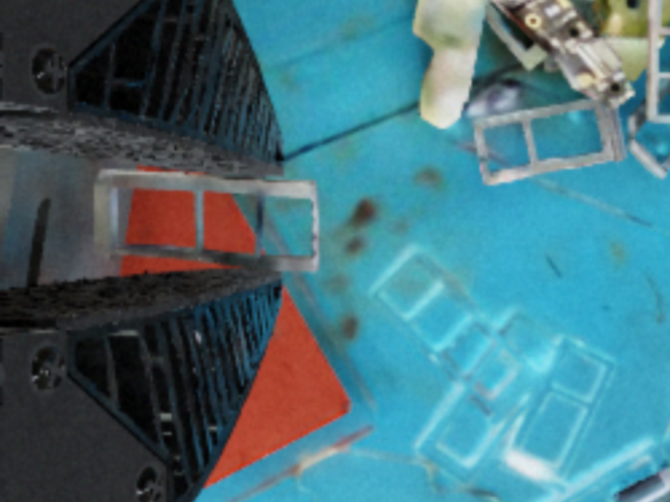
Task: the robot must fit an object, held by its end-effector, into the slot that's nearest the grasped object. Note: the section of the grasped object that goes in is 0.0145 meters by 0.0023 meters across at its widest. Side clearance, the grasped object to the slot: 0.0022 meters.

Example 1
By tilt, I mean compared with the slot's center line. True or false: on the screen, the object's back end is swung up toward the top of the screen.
True
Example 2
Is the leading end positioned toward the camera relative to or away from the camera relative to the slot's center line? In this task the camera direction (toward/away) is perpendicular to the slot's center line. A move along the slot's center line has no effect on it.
Away
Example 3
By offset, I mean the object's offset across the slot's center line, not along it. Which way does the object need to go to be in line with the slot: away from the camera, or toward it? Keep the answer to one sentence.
It needs to go toward the camera.
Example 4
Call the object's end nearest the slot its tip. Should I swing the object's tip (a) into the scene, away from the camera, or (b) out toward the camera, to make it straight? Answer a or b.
b
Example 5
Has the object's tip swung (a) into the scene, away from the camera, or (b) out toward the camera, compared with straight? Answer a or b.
a
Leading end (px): [96, 212]
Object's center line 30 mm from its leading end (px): [278, 224]
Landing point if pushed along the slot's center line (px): [58, 205]
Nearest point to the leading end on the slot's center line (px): [75, 265]
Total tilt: 19.0°
